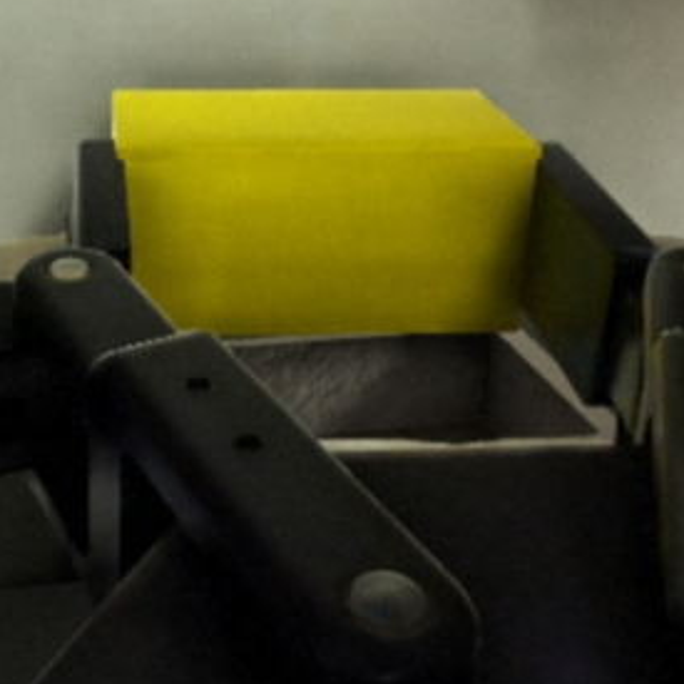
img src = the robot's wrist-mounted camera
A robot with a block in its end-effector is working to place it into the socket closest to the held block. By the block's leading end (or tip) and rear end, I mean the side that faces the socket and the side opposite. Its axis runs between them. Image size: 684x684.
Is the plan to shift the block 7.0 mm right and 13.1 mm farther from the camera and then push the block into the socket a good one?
Not yet. That move goes the wrong way. Roll the block 6.7 deg counterclockwise, as seen from its rear end. Move the block 7.0 mm right and 13.1 mm closer to the camera. Then push it straight in.

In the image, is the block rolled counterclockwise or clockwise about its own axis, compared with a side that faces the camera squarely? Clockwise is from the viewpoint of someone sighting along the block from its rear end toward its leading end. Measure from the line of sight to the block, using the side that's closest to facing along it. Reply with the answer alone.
Counterclockwise

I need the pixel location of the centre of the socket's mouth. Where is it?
(342, 391)

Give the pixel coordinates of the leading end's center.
(301, 291)

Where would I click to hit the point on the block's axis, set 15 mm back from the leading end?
(307, 203)

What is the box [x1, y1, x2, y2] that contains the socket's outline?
[114, 327, 601, 473]

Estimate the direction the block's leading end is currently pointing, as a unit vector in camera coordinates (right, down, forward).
[-0.01, 0.95, 0.32]

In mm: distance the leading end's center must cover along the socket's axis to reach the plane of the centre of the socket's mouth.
9.7 mm

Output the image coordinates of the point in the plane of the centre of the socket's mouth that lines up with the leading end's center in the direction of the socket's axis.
(299, 347)

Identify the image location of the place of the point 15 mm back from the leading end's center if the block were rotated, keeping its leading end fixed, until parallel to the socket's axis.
(306, 202)
